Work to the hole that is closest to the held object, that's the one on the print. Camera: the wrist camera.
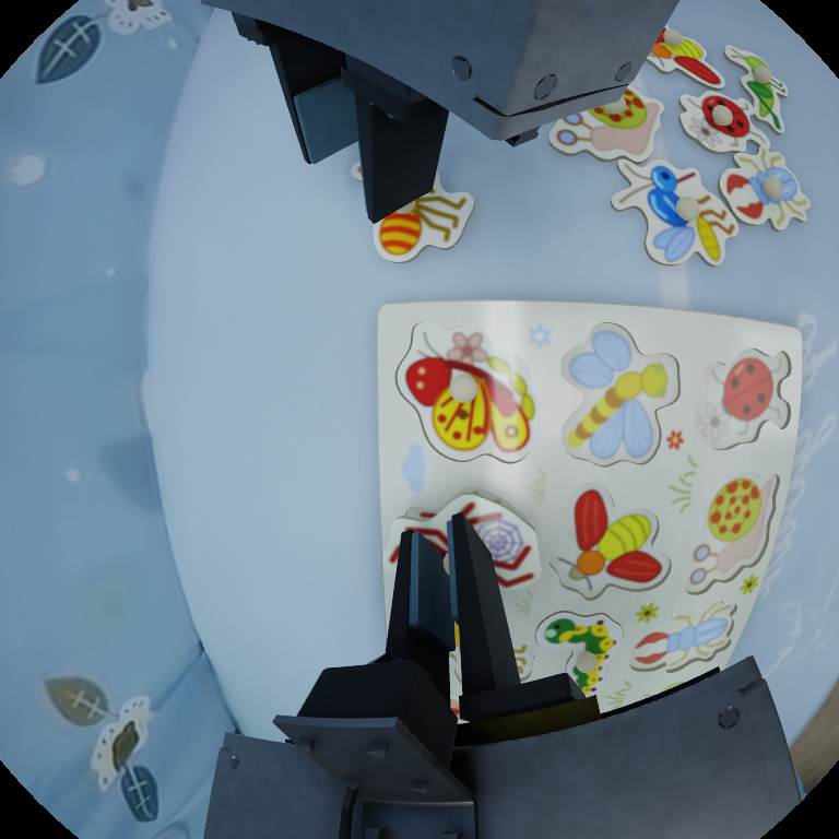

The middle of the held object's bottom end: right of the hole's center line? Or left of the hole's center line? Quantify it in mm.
right, 1.0 mm

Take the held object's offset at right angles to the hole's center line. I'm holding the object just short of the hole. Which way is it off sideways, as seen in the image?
Right.

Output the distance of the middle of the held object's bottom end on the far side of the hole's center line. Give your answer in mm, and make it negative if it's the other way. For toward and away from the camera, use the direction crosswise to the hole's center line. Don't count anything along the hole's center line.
-6.3

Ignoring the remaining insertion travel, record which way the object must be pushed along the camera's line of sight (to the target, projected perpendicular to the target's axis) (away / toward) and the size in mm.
Away, 6.3 mm

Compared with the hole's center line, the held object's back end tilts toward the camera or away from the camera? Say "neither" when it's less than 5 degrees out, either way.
neither
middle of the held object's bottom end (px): [460, 561]
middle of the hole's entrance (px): [463, 546]
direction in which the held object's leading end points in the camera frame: [0.24, -0.12, 0.96]
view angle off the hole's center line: 28 degrees
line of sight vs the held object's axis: 29 degrees
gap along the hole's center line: 25.1 mm
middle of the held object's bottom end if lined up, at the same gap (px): [454, 571]
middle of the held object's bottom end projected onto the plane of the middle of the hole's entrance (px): [469, 536]
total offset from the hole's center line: 6.3 mm
